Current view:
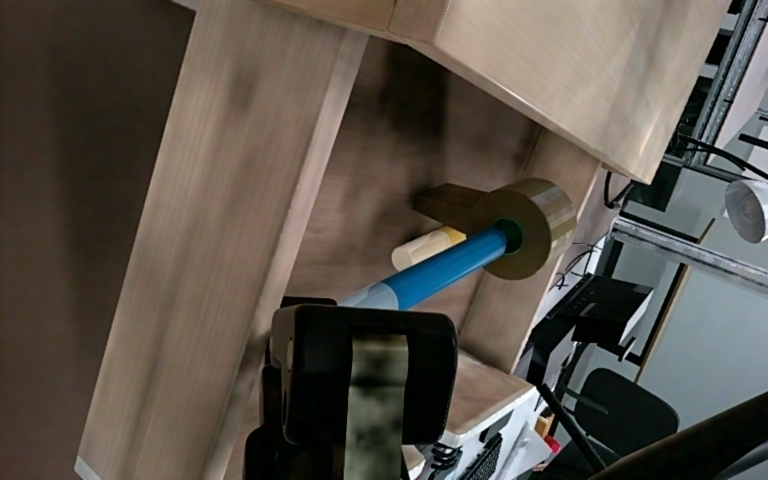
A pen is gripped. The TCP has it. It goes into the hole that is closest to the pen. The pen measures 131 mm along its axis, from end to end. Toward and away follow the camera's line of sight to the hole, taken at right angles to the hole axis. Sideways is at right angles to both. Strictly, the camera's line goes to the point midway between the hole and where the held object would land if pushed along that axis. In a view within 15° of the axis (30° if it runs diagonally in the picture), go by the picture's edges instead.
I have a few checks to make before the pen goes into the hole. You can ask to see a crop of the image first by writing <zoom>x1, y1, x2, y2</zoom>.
<zoom>410, 180, 540, 310</zoom>
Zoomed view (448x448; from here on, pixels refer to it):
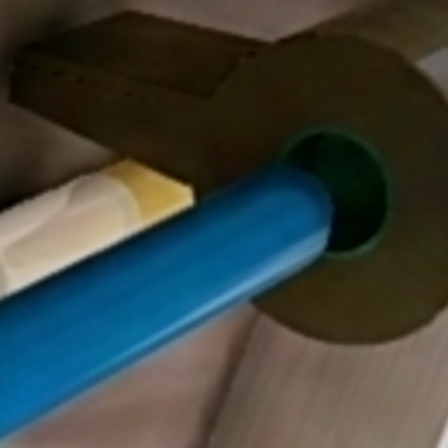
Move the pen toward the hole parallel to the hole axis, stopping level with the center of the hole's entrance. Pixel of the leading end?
(304, 204)
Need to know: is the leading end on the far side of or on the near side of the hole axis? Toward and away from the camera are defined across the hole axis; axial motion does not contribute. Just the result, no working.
Far side
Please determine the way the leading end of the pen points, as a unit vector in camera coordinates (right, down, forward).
[0.61, -0.25, 0.75]
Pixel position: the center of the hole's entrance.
(331, 192)
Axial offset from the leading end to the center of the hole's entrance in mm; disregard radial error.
3 mm
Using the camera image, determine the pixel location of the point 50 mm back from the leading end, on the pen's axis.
(108, 308)
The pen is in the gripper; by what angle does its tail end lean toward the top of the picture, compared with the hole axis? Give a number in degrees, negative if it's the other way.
1
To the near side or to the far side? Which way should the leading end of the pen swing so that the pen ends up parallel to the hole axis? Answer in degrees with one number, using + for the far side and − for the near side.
1
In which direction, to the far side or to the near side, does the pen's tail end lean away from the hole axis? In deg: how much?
Far side, 1 degree
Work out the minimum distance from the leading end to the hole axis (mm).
5 mm
